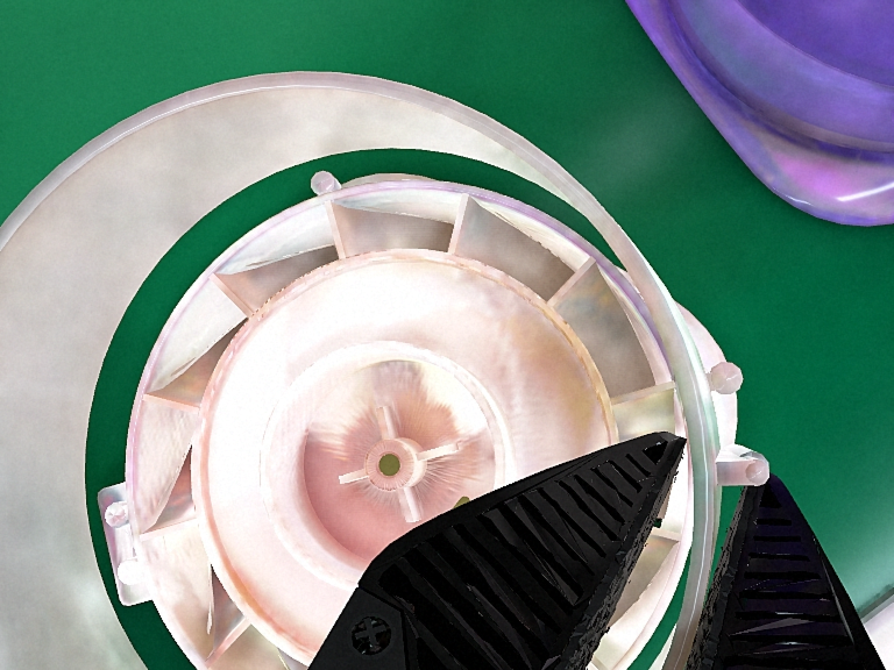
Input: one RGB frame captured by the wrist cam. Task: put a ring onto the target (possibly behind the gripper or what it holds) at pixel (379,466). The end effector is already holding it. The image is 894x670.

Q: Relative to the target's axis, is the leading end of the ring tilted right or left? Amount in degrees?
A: right, 4°

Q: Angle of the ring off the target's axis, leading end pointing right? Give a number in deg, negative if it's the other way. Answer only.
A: +4

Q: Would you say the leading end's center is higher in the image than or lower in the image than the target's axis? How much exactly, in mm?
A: higher, 0.4 mm

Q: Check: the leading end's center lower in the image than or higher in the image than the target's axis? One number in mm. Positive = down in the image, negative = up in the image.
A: -0.4

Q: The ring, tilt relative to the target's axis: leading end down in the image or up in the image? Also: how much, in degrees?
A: up, 1°

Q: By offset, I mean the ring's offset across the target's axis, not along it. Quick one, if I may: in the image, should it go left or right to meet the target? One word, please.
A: left

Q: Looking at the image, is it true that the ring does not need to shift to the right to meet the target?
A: Yes

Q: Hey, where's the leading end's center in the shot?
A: (374, 465)

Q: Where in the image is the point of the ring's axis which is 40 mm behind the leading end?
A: (295, 480)

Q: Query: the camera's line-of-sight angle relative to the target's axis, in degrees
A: 13°

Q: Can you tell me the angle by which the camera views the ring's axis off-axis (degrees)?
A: 17°

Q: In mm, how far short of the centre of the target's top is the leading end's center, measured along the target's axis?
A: Unclear when looking along the axis: probably 0 to 19 mm. A look from the side would help.

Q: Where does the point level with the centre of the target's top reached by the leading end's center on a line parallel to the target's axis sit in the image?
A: (382, 464)

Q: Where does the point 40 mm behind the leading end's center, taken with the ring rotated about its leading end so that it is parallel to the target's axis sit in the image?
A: (312, 473)
